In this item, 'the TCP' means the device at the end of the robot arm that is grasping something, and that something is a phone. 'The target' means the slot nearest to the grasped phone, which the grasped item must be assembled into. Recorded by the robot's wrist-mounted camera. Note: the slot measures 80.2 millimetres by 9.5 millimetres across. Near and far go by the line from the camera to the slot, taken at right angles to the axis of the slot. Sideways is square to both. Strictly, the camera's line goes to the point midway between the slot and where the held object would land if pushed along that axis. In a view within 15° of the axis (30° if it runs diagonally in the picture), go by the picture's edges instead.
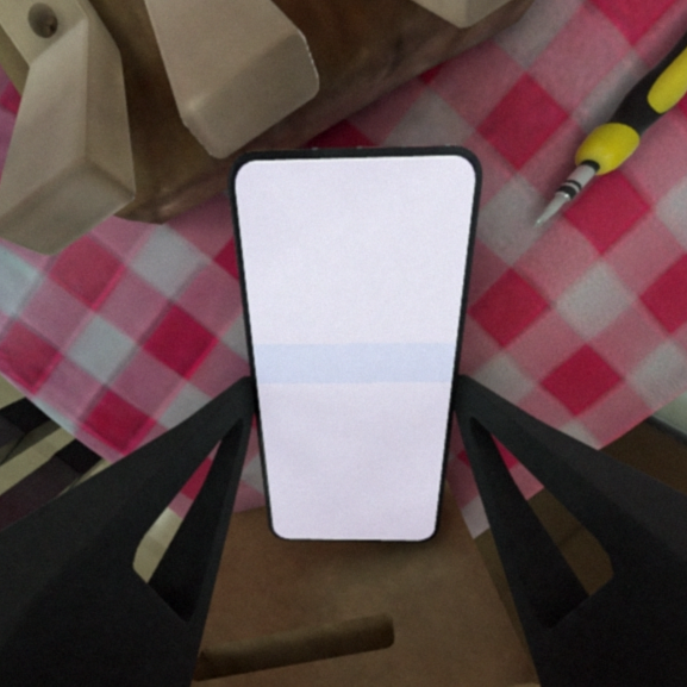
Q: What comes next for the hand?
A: Tilt the phone's rear end 12° left and 11° farther from the camera, pivoting on its leading end. Shift the phone 0.0386 m left and 0.0141 m closer to the camera. Then guide it straight in.
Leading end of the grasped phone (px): (352, 534)
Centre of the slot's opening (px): (291, 647)
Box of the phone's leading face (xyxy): [278, 525, 428, 544]
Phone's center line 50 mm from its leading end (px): (352, 449)
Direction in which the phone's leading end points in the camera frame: [0.02, 0.96, 0.28]
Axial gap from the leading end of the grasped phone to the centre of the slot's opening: 0.0086 m
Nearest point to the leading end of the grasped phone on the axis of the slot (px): (284, 631)
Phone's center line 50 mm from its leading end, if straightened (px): (322, 446)
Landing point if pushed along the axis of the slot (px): (357, 548)
